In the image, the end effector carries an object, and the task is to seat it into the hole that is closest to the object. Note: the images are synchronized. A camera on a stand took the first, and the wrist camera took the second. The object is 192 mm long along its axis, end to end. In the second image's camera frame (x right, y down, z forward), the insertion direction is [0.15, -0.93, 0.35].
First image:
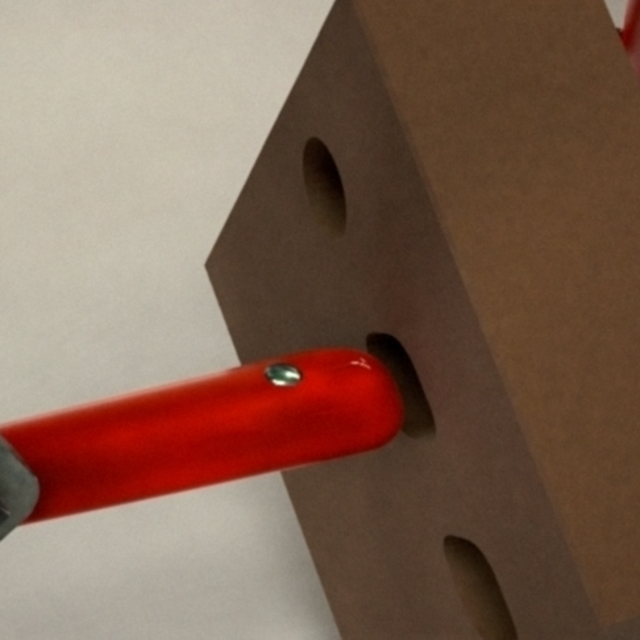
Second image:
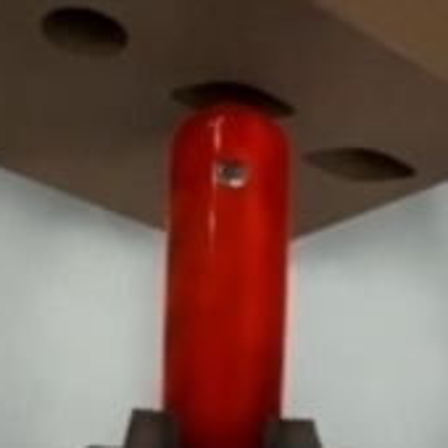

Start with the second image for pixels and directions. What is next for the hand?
Swing the object's rear end 5° left and 6° away from the camera, pivoting on its leading end. Then push it straight in.
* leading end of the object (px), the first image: (391, 387)
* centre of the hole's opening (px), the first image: (400, 386)
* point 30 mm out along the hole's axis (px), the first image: (186, 443)
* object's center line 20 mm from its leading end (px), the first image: (256, 421)
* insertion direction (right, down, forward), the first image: [0.93, -0.23, 0.30]
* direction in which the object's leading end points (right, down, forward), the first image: [0.88, -0.19, 0.44]
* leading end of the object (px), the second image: (232, 109)
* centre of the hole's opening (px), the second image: (232, 102)
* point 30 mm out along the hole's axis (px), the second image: (207, 266)
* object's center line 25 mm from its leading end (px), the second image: (227, 239)
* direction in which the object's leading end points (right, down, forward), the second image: [0.05, -0.89, 0.45]
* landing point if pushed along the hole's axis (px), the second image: (233, 102)
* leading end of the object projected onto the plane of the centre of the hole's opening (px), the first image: (401, 385)
